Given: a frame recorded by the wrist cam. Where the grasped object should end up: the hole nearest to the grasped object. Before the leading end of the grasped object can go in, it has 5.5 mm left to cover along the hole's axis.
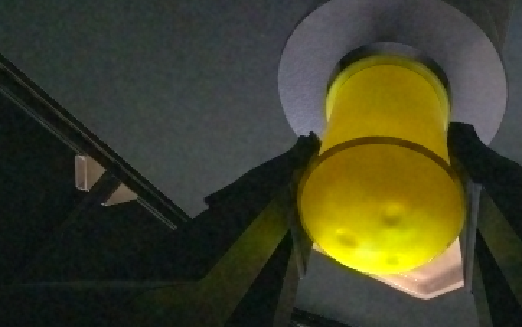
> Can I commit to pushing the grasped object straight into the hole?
Not yet. Tilt the grasped object's tail end 4° left and 6° farther from the camera, pivoting on its leading end. Then slide it straight in.
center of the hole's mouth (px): (388, 99)
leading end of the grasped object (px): (387, 110)
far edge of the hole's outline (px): (378, 147)
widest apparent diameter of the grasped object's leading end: 123 px
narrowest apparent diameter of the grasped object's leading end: 108 px
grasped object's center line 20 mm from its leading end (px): (384, 150)
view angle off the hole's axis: 33°
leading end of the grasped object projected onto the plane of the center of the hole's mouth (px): (389, 100)
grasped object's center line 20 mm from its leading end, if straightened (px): (377, 157)
